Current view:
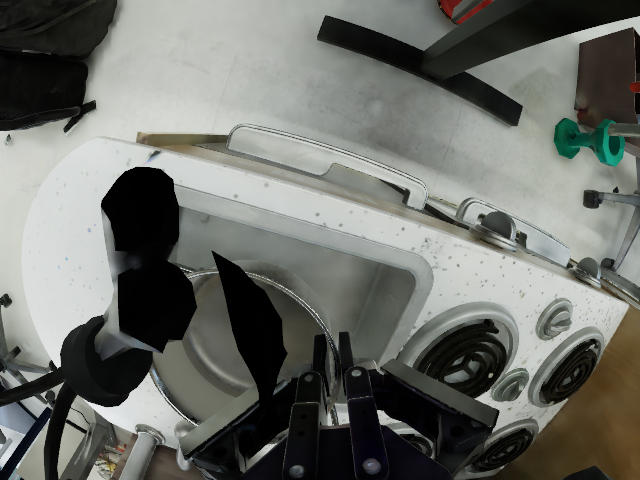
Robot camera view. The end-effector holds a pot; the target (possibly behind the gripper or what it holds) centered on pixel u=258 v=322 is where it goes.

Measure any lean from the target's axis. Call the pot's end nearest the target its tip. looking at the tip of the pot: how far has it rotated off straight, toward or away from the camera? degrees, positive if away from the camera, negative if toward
+10°
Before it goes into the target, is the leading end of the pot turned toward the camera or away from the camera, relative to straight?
away
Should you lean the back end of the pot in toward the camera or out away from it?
away
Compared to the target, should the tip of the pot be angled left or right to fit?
Left.
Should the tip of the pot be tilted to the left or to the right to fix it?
The tip should be tilted to the left.
